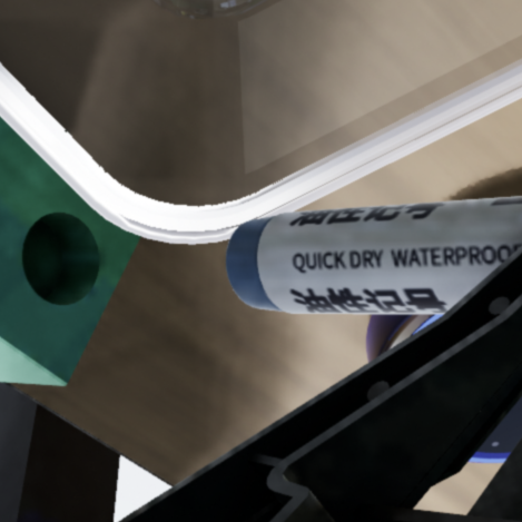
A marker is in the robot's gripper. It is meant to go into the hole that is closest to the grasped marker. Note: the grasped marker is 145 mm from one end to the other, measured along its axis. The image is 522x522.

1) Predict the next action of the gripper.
Shift the marker 1.7 mm toward the top of the picture and 3.7 mm toward the viewer. Then guide it straight in.
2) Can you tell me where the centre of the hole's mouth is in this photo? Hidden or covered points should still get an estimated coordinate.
(62, 258)
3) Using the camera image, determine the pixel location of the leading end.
(255, 264)
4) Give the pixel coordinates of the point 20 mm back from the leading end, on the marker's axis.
(351, 260)
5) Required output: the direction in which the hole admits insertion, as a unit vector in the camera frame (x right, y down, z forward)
[-0.82, 0.12, 0.56]
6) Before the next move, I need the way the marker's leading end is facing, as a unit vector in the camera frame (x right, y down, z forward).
[-0.82, 0.13, 0.55]
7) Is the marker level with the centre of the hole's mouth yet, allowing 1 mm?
No
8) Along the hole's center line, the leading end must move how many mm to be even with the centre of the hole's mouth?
44.3 mm
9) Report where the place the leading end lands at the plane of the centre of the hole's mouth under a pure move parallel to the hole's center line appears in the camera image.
(78, 267)
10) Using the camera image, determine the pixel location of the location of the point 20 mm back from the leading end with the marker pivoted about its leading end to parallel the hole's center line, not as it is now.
(350, 262)
